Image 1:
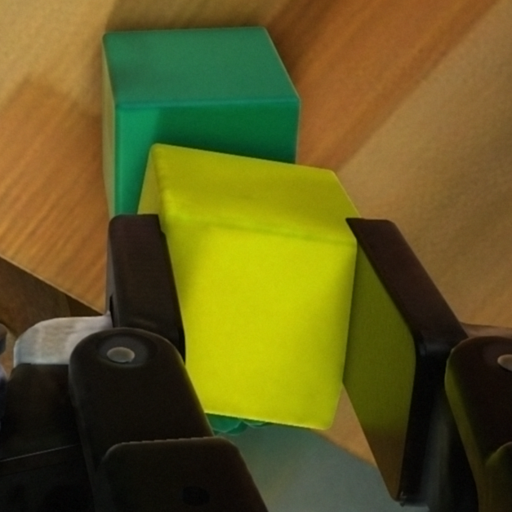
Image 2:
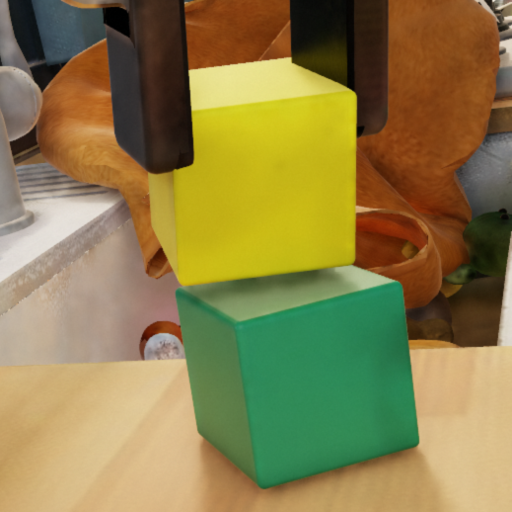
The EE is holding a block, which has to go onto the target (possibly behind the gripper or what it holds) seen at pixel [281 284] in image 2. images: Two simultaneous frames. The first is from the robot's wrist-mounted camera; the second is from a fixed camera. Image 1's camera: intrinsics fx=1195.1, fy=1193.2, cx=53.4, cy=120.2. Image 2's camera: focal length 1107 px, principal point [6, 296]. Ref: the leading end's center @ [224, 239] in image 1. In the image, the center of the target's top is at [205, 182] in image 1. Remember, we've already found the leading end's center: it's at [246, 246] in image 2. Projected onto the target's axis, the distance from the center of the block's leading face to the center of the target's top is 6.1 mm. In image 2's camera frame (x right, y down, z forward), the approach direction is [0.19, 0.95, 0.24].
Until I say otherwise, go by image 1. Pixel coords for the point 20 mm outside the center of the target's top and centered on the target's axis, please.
[226, 252]

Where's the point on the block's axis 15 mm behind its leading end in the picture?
[237, 281]

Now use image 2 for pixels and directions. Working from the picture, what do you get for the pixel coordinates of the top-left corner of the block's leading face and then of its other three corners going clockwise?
[150, 228], [305, 209], [357, 267], [180, 289]

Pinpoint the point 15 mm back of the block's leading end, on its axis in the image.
[244, 164]

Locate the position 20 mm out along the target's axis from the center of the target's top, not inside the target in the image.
[265, 170]

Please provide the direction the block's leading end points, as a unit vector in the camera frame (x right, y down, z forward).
[0.12, 0.91, 0.40]

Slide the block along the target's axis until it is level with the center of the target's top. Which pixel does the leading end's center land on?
[251, 279]

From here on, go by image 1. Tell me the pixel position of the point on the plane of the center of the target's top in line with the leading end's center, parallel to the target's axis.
[218, 219]

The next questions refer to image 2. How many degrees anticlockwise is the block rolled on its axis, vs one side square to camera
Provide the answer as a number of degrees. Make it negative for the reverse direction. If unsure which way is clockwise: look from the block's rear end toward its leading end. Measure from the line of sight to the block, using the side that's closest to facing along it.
+13

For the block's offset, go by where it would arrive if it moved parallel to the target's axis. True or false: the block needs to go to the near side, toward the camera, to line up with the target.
True

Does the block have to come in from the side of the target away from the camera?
Yes

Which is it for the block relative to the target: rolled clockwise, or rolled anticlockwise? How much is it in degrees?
11° clockwise

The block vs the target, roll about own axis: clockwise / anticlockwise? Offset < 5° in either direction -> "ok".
clockwise

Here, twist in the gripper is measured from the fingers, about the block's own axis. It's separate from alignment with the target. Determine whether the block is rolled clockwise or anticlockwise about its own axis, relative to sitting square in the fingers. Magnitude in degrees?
8° clockwise

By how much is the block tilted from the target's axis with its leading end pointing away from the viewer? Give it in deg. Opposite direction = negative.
+8

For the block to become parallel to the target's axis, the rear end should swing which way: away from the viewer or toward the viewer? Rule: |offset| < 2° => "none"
away
